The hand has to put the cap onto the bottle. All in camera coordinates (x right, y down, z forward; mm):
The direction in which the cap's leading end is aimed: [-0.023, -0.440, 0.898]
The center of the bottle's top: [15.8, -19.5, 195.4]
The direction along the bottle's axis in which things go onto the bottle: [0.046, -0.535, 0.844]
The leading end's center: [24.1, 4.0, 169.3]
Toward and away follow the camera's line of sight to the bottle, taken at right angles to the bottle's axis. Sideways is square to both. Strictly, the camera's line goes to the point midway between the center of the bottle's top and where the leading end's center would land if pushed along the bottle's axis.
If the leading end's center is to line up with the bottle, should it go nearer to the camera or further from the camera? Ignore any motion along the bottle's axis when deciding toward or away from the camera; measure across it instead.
Nearer

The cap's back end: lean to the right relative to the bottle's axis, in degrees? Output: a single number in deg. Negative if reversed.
5

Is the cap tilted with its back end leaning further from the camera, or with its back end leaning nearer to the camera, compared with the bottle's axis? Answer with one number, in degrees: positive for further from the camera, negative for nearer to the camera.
-6

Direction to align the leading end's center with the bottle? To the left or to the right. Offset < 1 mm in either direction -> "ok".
Left
